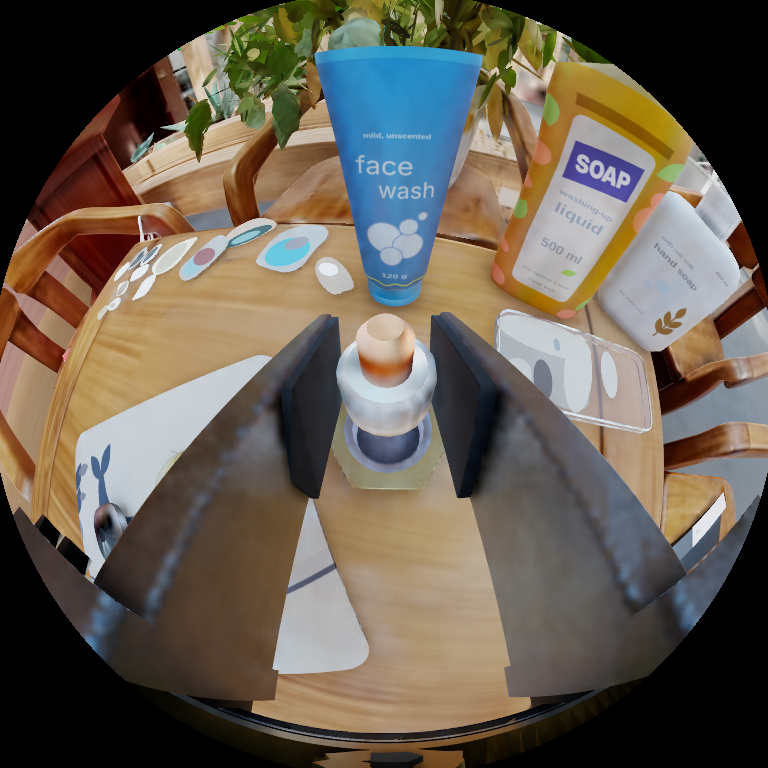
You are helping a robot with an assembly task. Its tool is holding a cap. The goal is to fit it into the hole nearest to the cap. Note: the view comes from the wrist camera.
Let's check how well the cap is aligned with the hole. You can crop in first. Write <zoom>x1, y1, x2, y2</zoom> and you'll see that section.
<zoom>260, 260, 510, 510</zoom>
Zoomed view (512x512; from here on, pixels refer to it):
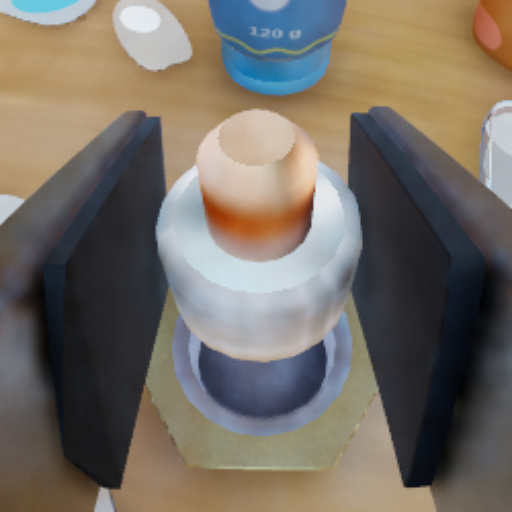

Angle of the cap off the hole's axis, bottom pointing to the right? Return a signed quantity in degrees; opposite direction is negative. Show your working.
Bottom at (261, 277)
30 mm back along its center line: (257, 168)
If it were straight, that would be at (258, 198)
The difference has a component of 1.3 px to the left
At about 7.87 px/mm, that's 1.3 / 7.87 = 0.2 mm
Its rear end leans asin(0.2 / 30) = 0° that way
So: 0

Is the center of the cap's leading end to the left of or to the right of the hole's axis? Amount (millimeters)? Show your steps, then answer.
Bottom at (261, 277), hole at (262, 345)
Gap along the axis ≈ 31.2 mm
Pushed straight in, it lands at (262, 323)
Its miss has a component of 0.5 px to the right
Scale that way ≈ 4.42 px/mm
Offset = 0.5 / 4.42 = 0.1 mm
So: right, 0.1 mm

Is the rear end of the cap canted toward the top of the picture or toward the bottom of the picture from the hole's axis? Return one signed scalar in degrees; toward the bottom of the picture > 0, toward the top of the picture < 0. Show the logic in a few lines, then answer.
Bottom at (261, 277)
30 mm back along its center line: (257, 168)
If it were straight, that would be at (258, 198)
The difference has a component of 31.0 px toward the top of the picture
At about 6.86 px/mm, that's 31.0 / 6.86 = 4.5 mm
Its rear end leans asin(4.5 / 30) = 9° that way, so its bottom points toward the bottom of the picture
So: -9

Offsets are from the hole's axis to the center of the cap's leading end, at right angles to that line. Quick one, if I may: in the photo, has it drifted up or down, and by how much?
Up, 5.2 mm

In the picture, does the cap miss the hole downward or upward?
It misses upward in the picture.
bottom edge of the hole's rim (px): (262, 418)
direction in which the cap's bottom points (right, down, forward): [0.03, 0.51, 0.86]
